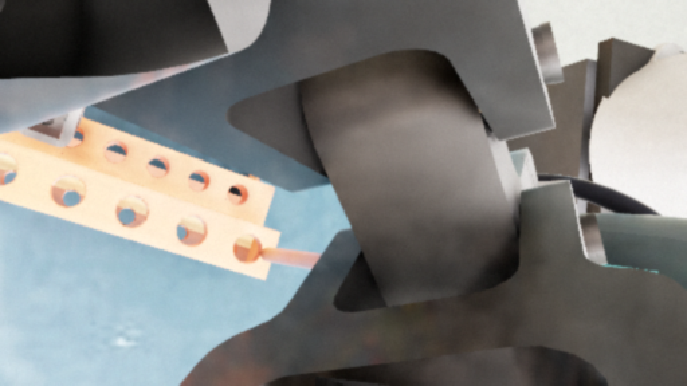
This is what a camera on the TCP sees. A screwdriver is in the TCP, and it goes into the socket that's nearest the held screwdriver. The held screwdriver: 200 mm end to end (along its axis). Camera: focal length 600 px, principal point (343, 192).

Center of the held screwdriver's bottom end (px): (261, 253)
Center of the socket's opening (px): (247, 248)
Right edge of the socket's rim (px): (262, 248)
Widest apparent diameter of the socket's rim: 29 px
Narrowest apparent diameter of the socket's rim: 28 px
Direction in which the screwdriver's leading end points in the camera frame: [-0.43, 0.04, 0.90]
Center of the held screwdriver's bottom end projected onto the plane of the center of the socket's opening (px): (251, 251)
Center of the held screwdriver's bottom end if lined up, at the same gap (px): (257, 250)
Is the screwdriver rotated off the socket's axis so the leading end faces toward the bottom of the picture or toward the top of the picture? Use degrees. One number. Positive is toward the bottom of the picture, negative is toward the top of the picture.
0
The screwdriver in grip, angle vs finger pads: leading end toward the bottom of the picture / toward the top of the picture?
Down
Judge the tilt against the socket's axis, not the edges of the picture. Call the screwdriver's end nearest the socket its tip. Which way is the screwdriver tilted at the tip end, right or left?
Left
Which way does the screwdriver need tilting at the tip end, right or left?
Right
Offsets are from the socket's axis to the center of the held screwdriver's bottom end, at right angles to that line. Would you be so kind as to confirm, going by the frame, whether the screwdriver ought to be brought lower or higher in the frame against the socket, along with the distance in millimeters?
Higher, 1.3 mm
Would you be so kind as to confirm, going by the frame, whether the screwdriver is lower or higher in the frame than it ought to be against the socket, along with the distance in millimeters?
Lower, 1.3 mm
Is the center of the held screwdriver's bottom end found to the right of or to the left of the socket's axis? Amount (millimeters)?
1.8 mm right
